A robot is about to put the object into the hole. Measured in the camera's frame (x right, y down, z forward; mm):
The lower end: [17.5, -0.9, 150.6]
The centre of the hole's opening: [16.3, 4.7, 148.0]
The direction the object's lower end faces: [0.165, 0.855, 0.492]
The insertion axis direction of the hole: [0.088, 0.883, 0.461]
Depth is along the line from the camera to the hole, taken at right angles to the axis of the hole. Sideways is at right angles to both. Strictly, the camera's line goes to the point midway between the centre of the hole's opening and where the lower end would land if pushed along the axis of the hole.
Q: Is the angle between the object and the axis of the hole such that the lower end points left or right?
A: Right
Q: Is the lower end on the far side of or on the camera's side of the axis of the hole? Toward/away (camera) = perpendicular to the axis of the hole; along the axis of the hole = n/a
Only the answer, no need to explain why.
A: Far side
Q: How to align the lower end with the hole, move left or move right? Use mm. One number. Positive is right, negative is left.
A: -1
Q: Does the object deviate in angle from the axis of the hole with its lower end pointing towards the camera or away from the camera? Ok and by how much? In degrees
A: 3 degrees away
